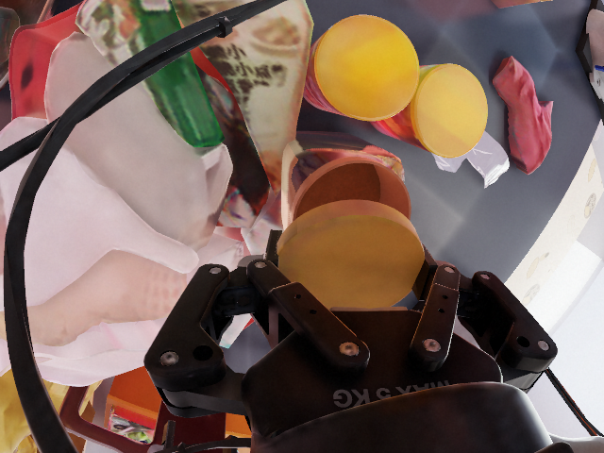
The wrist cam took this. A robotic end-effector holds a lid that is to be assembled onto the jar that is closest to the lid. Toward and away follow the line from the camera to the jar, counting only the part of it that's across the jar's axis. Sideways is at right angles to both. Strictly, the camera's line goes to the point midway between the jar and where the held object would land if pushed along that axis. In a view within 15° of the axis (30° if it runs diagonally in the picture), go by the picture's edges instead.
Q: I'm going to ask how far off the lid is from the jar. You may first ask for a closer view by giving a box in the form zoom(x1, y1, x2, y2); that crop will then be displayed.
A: zoom(170, 110, 420, 360)
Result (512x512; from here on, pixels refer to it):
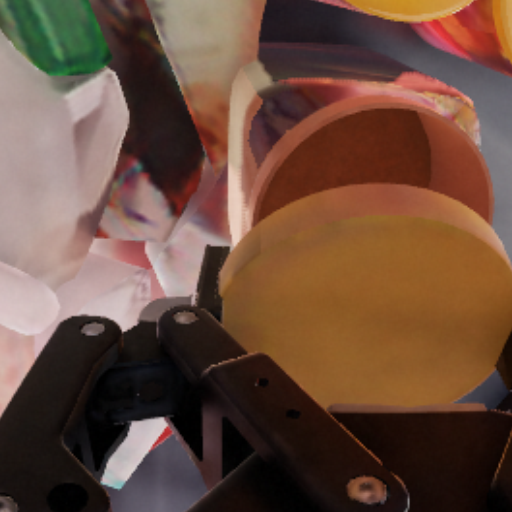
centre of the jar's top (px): x=379, y=229

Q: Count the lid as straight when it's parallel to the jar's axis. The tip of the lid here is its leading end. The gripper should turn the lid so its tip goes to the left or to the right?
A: So the tip goes to the left.
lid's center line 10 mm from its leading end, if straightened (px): x=376, y=333

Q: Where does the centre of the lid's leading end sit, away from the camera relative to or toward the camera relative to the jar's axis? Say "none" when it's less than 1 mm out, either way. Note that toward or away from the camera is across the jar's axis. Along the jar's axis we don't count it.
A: away

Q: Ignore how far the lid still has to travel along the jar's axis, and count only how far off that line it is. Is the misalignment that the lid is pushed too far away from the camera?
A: Yes
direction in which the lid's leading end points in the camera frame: [0.01, -0.62, 0.78]
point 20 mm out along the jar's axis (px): x=403, y=263
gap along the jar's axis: 21.3 mm
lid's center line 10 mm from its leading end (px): x=369, y=339
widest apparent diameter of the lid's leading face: 299 px
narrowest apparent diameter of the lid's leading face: 213 px

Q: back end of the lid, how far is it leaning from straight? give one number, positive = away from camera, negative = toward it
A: +6°

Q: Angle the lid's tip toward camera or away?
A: away
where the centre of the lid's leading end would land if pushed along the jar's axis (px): x=345, y=271

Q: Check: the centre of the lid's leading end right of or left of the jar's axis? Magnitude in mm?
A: 14.8 mm left

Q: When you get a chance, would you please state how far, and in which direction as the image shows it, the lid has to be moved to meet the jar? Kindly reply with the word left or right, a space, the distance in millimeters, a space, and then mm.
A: right 14.8 mm
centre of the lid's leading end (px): x=365, y=311
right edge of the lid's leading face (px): x=506, y=253
